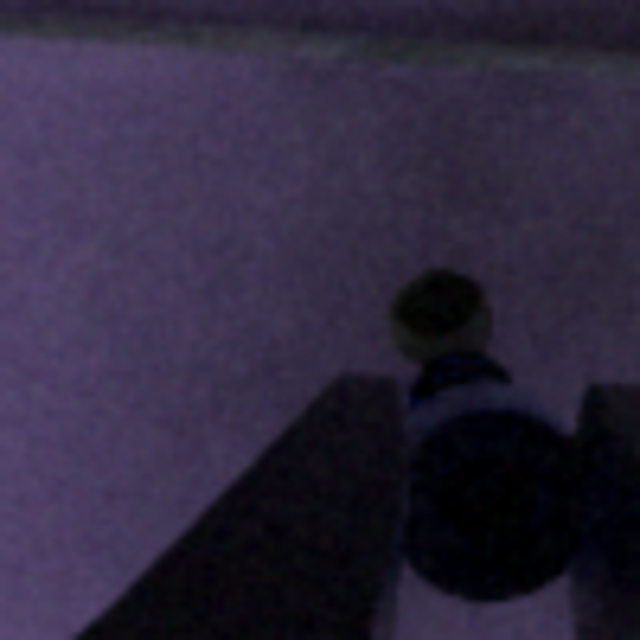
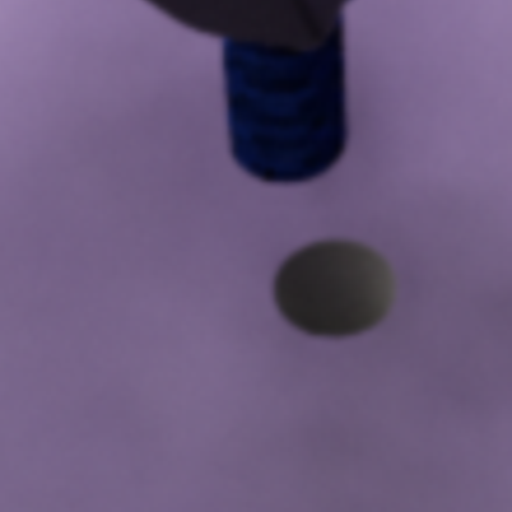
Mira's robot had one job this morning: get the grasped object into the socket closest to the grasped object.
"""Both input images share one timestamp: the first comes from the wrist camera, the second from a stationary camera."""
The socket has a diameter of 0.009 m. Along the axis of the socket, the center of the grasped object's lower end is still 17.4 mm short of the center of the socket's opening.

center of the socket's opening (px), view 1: [441, 321]
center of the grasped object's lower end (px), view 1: [462, 399]
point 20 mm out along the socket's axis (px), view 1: [452, 375]
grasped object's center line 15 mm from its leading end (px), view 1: [473, 451]
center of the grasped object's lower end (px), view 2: [288, 142]
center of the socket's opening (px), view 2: [335, 287]
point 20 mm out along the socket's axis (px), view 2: [326, 118]
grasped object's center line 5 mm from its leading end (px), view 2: [286, 97]
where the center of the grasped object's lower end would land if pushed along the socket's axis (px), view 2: [297, 287]
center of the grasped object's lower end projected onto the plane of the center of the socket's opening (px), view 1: [451, 349]
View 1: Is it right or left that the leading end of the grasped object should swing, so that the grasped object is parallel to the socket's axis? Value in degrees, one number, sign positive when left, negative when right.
0.0
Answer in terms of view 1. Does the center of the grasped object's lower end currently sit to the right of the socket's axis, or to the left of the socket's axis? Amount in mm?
1 mm right
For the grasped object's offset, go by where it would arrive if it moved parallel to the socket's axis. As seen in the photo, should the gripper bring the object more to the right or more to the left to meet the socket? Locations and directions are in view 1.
It should bring it more to the left.
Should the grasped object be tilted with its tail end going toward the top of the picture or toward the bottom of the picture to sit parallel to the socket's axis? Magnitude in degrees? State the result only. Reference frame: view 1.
0.5 degrees down
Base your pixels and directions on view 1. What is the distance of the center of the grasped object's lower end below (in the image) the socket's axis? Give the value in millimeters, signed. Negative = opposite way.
3
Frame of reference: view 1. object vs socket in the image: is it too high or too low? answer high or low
low
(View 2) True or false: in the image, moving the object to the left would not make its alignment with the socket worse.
False
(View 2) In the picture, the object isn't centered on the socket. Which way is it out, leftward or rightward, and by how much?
Leftward, 3 mm
